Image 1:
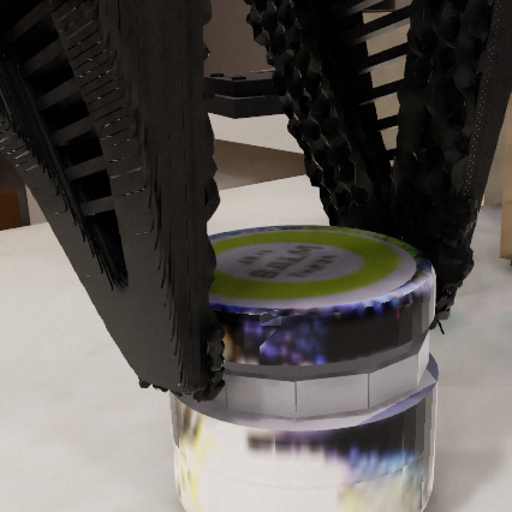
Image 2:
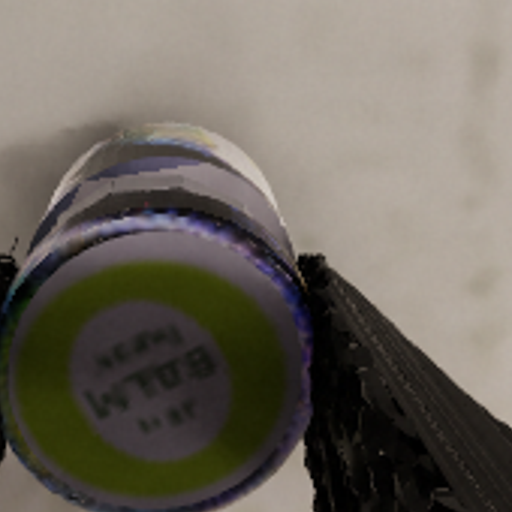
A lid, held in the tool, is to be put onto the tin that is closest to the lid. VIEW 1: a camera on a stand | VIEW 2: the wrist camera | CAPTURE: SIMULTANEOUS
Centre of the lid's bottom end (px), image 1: [290, 308]
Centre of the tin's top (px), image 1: [300, 329]
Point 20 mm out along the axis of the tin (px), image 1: [297, 188]
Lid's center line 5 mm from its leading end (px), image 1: [289, 274]
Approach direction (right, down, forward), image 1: [0.06, 0.93, 0.37]
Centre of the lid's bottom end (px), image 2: [154, 342]
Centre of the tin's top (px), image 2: [156, 314]
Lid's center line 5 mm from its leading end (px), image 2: [153, 366]
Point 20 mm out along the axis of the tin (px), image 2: [151, 420]
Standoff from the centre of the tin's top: 2.5 mm
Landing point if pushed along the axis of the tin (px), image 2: [155, 331]
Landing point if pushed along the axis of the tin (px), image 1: [290, 324]

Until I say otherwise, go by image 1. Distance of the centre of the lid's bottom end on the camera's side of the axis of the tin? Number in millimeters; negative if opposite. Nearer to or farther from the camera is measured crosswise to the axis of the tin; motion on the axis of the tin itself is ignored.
-2.1

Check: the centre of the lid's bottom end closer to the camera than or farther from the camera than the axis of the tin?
Farther

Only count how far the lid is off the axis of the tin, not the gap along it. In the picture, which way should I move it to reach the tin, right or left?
right

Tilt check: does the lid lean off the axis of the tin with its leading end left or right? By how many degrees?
Left, 1°

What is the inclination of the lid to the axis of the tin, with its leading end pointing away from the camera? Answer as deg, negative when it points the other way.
1

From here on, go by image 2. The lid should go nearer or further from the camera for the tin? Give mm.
Nearer, 2.5 mm.

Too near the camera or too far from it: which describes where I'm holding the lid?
Too far from it.
